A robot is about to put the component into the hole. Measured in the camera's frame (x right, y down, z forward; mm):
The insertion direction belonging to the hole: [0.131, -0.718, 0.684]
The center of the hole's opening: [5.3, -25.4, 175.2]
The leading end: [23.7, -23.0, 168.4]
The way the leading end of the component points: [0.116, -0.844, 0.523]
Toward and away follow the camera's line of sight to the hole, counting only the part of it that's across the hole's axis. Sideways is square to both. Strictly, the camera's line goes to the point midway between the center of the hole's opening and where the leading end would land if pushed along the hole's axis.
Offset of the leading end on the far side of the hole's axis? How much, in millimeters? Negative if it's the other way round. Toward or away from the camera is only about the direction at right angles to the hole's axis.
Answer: -4

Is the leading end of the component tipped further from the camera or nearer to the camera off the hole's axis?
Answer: nearer

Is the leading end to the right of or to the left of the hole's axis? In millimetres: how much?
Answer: 19 mm right

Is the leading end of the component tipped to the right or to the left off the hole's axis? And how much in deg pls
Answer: 1.1° left
